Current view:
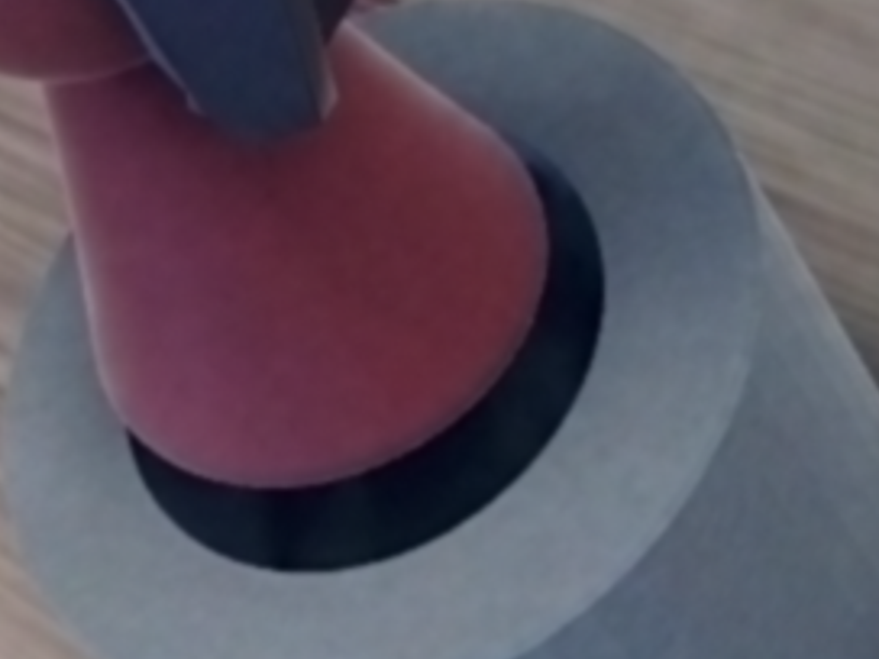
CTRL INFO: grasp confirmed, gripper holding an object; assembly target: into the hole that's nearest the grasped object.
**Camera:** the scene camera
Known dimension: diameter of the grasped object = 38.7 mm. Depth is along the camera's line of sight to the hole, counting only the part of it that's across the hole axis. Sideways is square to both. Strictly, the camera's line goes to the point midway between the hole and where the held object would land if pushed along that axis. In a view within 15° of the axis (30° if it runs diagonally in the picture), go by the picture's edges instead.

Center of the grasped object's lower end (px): [324, 300]
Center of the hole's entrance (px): [354, 336]
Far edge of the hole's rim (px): [231, 190]
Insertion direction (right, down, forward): [0.49, 0.46, 0.74]
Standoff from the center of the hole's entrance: 3.2 mm
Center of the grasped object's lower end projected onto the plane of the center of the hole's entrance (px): [340, 319]
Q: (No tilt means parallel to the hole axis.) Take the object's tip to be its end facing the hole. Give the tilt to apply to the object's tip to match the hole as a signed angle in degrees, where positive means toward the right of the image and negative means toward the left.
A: +8°
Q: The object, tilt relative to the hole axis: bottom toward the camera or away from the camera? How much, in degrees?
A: Toward, 1°
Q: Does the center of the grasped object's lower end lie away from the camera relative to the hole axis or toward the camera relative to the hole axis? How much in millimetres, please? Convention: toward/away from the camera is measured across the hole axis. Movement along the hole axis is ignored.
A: Away, 2.4 mm
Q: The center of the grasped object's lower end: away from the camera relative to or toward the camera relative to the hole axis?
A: Away
